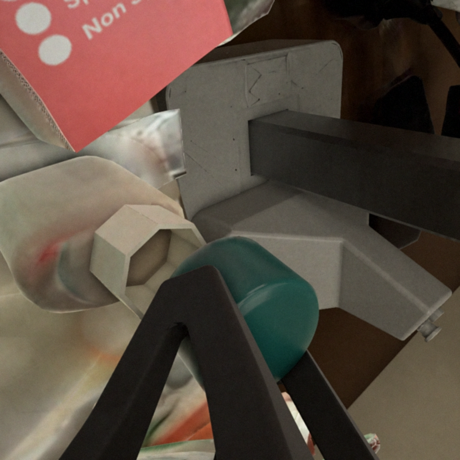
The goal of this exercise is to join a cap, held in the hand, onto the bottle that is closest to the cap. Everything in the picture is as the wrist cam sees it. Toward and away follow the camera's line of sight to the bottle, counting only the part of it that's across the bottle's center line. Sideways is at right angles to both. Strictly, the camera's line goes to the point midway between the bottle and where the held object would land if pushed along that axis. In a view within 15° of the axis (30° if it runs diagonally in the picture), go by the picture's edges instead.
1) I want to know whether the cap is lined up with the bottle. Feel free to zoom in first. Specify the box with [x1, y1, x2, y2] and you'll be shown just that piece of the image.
[30, 190, 300, 460]
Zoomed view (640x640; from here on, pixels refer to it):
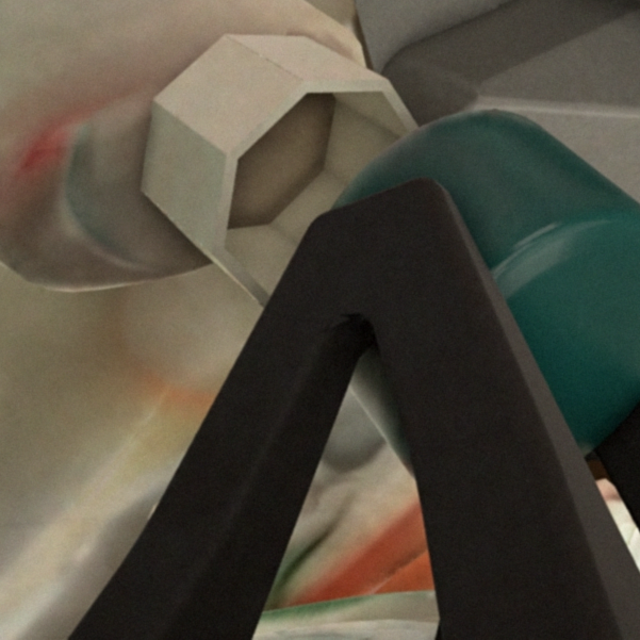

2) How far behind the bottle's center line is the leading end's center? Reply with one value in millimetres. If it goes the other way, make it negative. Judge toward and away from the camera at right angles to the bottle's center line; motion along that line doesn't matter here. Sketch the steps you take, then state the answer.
Leading end at (445, 247), bottle at (327, 194)
Gap along the axis ≈ 12.1 mm
Pushed straight on, it lands at (383, 206)
Its miss has a component of 53.7 px away from the viewer
Scale that way ≈ 6.05 px/mm
Offset = 53.7 / 6.05 = 8.9 mm
Answer: 8.9

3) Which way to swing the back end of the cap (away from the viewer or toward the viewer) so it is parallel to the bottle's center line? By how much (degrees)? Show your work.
If it were straight, the cap would be seen about 49° from end-on
It's seen about 49° from end-on
Its back end leans 49 - 49 = 0°
Answer: 0 degrees
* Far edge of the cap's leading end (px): (522, 301)
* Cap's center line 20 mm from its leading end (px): (548, 355)
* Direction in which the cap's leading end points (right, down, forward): [-0.54, -0.44, 0.72]
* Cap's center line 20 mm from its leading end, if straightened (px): (569, 330)
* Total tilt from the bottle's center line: 9 degrees
